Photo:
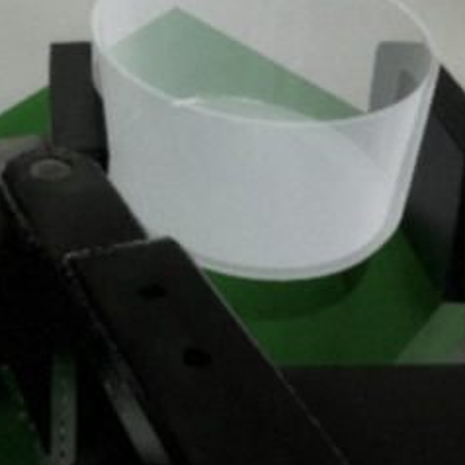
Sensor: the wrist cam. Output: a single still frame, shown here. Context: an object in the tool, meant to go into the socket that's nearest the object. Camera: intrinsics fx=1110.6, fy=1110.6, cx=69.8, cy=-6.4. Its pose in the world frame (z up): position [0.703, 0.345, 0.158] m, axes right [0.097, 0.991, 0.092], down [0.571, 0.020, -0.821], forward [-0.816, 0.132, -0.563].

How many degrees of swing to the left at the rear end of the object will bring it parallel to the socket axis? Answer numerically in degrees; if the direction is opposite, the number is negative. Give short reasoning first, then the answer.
Leading end at (244, 185)
20 mm back along its center line: (256, 70)
If it were straight, that would be at (270, 78)
The difference has a component of 15.5 px to the left
At about 7.43 px/mm, that's 15.5 / 7.43 = 2.1 mm
Its rear end leans asin(2.1 / 20) = 6° that way, so its leading end points to the right
Final answer: -6
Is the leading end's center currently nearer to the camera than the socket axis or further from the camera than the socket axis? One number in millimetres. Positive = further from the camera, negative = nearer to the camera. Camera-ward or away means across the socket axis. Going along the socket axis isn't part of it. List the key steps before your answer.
Leading end at (244, 185), socket at (223, 202)
Gap along the axis ≈ 10.6 mm
Pushed straight in, it lands at (231, 235)
Its miss has a component of 30.0 px nearer to the camera
Scale that way ≈ 4.57 px/mm
Offset = 30.0 / 4.57 = 6.6 mm
Final answer: -6.6
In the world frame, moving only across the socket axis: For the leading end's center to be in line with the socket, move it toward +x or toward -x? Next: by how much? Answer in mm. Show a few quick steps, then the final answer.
Move to the right ≈ -2.4 mm, along [0.37, 0.93, 0.00]
Move further from the camera ≈ 6.6 mm, along [-0.93, 0.37, 0.00]
x: -2.4 × 0.37 + 6.6 × -0.93 = -7.0 mm
Final answer: -x, 7.0 mm
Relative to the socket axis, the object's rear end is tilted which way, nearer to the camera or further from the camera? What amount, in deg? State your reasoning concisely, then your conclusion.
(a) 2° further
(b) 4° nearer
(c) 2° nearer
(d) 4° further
If it were straight, the object would be seen about 48° from end-on
It's seen about 52° from end-on
Its rear end leans 52 - 48 = 4° further from the camera, so its leading end points nearer to the camera
Final answer: d
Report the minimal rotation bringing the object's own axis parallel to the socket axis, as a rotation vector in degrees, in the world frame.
[-4, 6, 0]
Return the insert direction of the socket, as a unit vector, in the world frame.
[0.00, 0.00, -1.00]
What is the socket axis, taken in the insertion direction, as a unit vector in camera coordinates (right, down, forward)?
[-0.09, 0.82, 0.56]
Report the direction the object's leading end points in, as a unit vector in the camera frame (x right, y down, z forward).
[-0.01, 0.87, 0.49]
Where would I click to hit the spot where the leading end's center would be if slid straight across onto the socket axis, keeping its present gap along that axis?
(235, 152)
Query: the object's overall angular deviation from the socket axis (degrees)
7°
